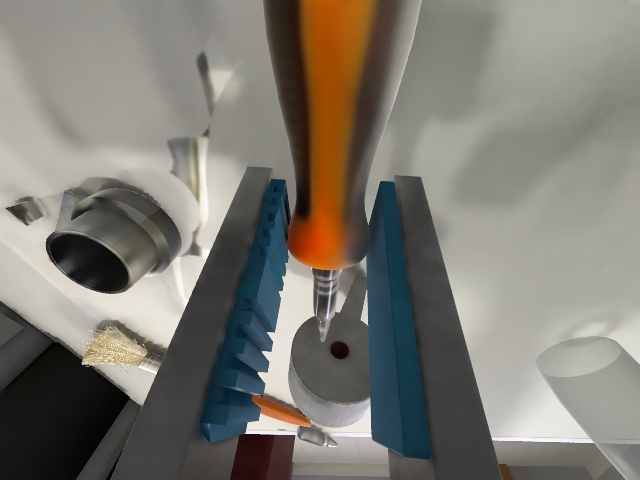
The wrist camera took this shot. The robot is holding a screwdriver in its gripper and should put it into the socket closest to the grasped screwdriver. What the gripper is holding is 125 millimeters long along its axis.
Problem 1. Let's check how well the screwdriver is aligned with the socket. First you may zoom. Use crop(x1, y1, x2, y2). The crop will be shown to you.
crop(270, 280, 370, 380)
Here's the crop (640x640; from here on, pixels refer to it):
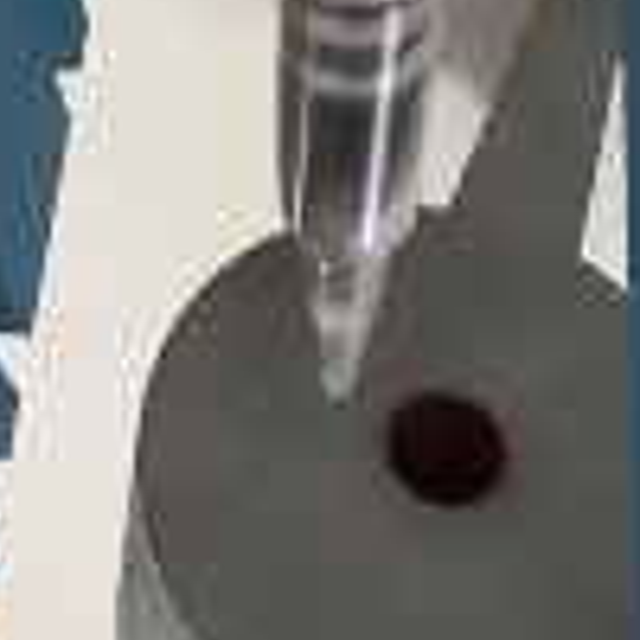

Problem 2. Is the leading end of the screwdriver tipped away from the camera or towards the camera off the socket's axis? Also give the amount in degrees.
2 deg away

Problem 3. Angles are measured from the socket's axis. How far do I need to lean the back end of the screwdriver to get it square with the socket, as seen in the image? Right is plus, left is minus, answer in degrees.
6°

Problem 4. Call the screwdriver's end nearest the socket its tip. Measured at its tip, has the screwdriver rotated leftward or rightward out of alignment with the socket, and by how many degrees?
Rightward, 6°
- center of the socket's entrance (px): [446, 448]
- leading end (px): [338, 385]
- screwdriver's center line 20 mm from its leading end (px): [350, 159]
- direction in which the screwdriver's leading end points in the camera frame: [-0.02, 0.82, 0.56]
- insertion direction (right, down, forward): [-0.13, 0.82, 0.55]
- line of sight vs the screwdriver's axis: 33 deg
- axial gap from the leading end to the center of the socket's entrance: 5.6 mm
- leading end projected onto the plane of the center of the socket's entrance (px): [325, 438]
